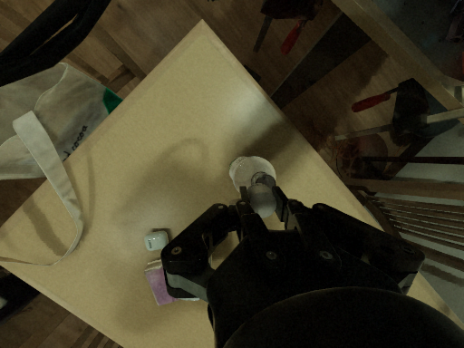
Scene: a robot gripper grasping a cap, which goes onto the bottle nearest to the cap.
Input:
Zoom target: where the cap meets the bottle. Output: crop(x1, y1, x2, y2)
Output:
crop(190, 150, 290, 250)
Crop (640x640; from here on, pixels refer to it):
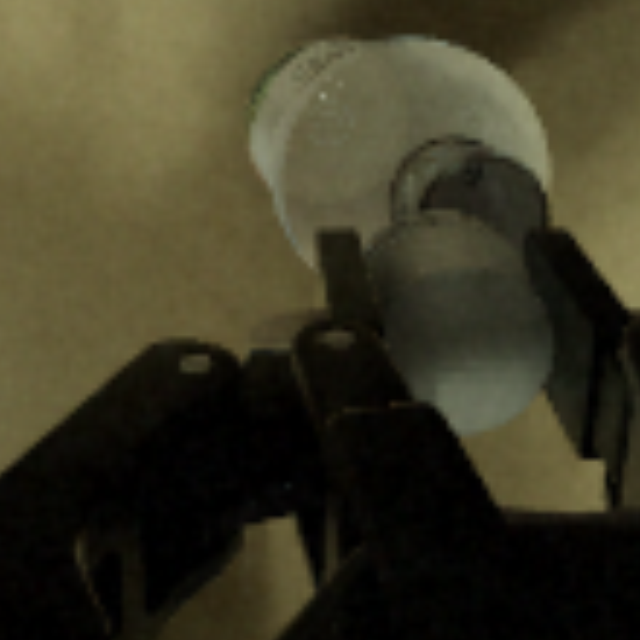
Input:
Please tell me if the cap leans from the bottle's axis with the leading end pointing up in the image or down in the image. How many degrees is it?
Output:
7° up
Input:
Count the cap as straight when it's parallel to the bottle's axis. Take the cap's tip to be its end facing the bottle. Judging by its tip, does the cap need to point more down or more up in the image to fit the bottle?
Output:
down
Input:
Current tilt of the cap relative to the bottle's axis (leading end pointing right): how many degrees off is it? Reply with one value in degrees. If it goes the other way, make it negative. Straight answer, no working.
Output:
+4
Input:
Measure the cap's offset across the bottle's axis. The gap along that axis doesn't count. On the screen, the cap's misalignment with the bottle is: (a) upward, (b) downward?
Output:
(b) downward
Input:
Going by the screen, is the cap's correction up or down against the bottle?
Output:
The correction is up on the screen.
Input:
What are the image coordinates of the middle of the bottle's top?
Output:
(483, 221)
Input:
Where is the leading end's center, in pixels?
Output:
(435, 296)
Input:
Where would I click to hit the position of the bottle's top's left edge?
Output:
(415, 222)
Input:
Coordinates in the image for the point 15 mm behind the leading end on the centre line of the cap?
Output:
(451, 331)
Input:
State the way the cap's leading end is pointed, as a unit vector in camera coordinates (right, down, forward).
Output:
[-0.01, -0.25, 0.97]
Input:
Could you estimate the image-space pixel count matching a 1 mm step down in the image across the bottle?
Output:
5.4
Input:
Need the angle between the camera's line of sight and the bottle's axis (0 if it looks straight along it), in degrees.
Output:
21
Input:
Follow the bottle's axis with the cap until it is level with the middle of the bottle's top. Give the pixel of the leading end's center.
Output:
(429, 289)
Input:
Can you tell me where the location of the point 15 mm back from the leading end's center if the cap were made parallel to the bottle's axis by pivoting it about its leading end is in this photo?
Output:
(458, 320)
